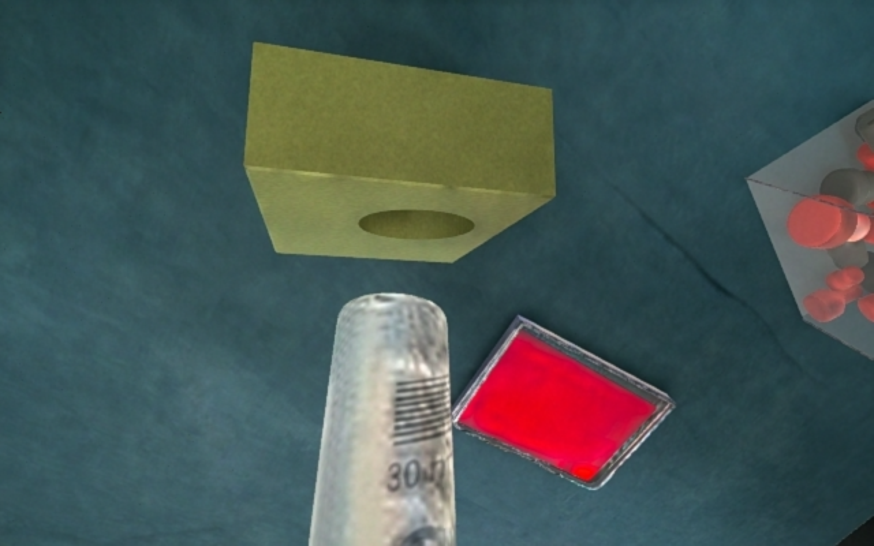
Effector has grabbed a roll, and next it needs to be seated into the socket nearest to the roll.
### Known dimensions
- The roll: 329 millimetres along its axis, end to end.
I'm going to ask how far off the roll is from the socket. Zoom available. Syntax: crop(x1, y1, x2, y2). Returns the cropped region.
crop(90, 60, 570, 540)
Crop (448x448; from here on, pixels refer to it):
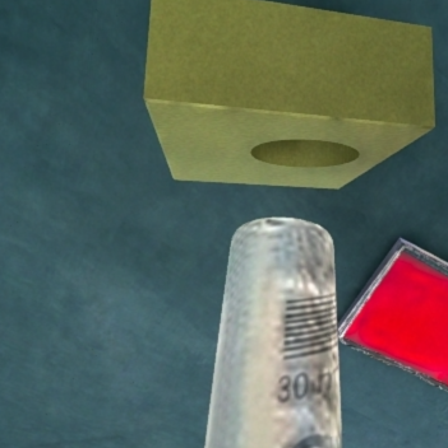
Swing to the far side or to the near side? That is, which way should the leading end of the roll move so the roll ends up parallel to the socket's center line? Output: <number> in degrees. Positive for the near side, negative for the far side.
23
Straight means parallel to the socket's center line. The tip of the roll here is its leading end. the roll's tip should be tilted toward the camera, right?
yes
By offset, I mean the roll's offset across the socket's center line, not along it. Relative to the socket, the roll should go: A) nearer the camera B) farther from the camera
A
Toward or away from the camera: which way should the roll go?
Toward the camera
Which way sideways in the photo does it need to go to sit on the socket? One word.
right
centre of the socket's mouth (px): (305, 155)
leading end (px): (283, 239)
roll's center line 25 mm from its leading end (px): (280, 308)
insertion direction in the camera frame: [0.01, -0.99, 0.17]
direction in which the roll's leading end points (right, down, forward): [-0.01, -0.85, 0.53]
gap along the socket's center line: 29 mm
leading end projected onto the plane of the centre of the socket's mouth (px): (284, 158)
